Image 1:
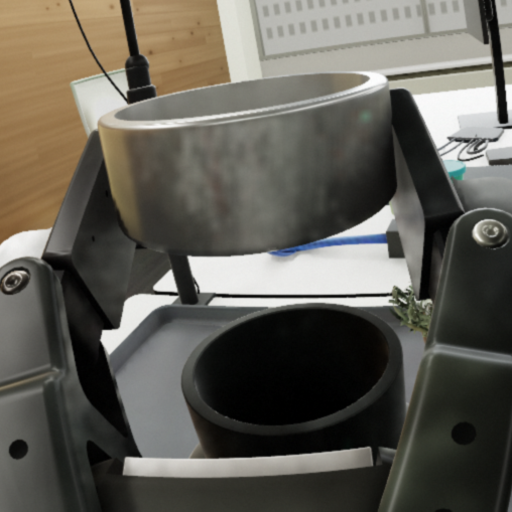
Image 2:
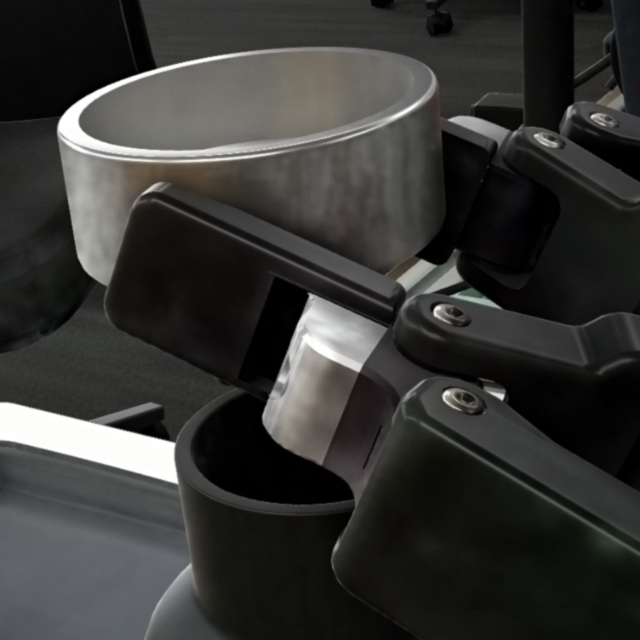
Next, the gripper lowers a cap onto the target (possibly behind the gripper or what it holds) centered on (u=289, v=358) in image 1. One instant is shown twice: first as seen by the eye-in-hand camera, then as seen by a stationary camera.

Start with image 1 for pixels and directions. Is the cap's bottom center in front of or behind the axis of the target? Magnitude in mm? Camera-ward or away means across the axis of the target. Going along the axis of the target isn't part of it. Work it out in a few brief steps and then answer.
Image 1: bottom at (257, 200), target at (289, 358)
Image 2: bottom at (259, 235), target at (321, 434)
Let g be the gap along the axis, d the offset away from image 1's camera, and s the offset to the right in image 1
s ≈ -0.3 mm
In image 1 it looks 32.3 mm out along the axis: 0.81 g + 0.58 d = 32.3
In image 2 it looks -5.9 mm across the axis (right is positive): -0.97 d + 0.22 s = -5.9
Solving: g = 35.6 mm, d = 6.0 mm
Final answer: 6.0 mm behind

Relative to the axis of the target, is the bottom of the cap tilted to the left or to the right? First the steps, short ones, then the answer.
Bottom at (257, 200)
20 mm back along its center line: (243, 102)
If it were straight, that would be at (240, 103)
The difference has a component of 3.1 px to the right
At about 5.15 px/mm, that's 3.1 / 5.15 = 0.6 mm
Its tail end leans asin(0.6 / 20) = 2° that way, so its bottom points to the left
Final answer: Left
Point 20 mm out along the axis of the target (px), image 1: (274, 279)
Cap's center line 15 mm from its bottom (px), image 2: (249, 141)
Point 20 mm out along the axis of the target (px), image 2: (308, 323)
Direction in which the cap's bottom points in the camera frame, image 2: [0.15, 0.90, 0.42]
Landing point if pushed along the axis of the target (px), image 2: (284, 434)
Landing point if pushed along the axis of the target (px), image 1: (285, 343)

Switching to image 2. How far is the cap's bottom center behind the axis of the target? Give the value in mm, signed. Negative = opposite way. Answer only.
+1.1
